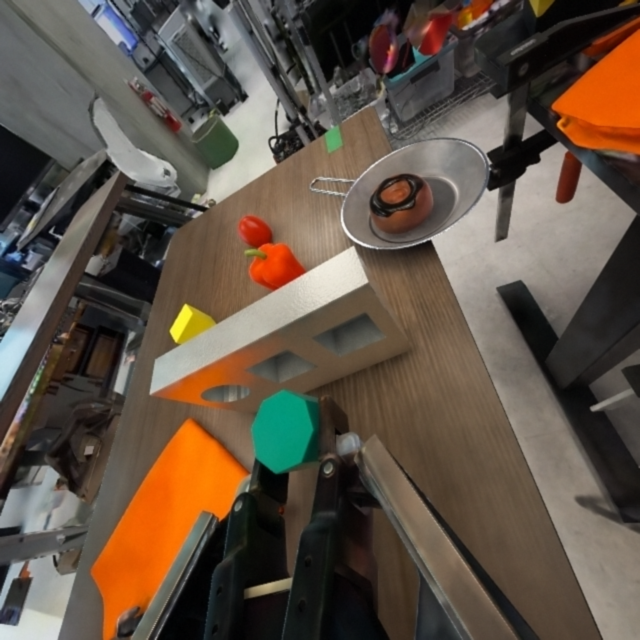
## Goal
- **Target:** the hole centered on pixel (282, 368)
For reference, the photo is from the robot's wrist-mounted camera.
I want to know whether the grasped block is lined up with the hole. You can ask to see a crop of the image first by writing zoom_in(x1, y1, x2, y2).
zoom_in(180, 270, 410, 500)
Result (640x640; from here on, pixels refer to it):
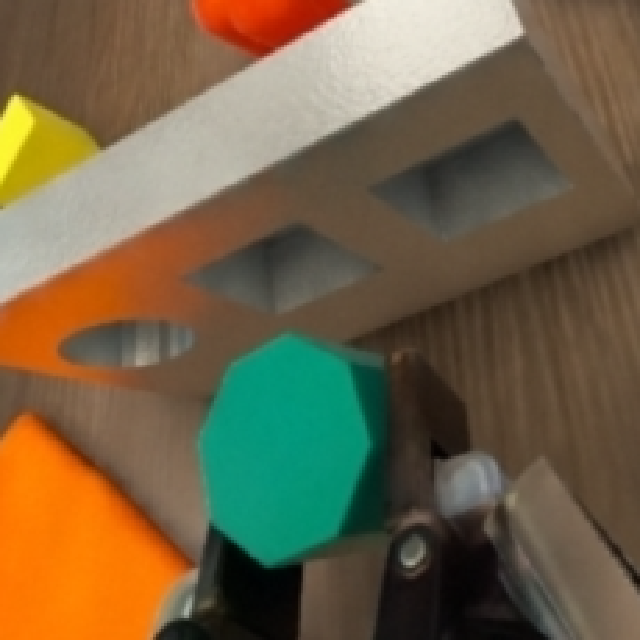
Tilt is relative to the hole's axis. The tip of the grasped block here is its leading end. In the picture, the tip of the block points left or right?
left
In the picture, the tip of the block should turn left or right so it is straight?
right
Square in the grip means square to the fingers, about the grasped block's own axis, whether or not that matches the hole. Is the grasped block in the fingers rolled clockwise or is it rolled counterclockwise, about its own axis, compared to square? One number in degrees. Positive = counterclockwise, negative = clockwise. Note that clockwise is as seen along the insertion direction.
2
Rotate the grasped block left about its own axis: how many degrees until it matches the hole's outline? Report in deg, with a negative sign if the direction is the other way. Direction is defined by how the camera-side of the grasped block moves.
-2
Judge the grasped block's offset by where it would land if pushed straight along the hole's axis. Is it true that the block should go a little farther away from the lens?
Yes
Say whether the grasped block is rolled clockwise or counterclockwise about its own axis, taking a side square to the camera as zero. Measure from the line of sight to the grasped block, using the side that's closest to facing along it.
counterclockwise
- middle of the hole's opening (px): [285, 273]
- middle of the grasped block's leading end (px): [317, 360]
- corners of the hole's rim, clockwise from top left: [175, 279], [297, 221], [385, 268], [276, 315]
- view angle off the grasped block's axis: 71°
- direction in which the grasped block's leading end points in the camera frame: [-0.29, -0.78, 0.55]
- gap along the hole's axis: 31 mm
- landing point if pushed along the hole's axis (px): [299, 235]
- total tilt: 6°
